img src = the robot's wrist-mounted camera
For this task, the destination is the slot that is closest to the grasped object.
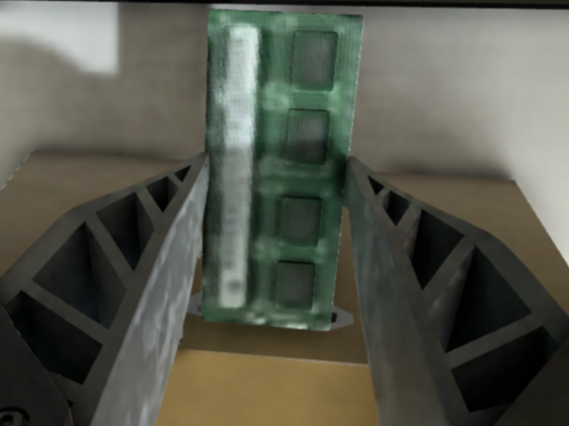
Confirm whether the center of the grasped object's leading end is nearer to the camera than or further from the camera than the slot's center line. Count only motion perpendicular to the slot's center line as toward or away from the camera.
nearer

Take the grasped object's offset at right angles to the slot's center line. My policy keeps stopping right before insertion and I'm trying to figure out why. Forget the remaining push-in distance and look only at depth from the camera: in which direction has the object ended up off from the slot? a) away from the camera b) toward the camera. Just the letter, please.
b

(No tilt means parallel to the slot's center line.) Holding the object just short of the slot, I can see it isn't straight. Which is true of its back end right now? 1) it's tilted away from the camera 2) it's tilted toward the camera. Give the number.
1
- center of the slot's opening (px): (266, 310)
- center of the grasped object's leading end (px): (264, 325)
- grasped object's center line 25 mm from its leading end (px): (271, 221)
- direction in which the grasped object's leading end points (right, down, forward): [-0.03, 0.93, 0.36]
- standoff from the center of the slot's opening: 0.0063 m
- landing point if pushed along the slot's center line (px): (263, 346)
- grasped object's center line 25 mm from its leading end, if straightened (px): (271, 230)
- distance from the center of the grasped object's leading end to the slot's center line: 0.0122 m
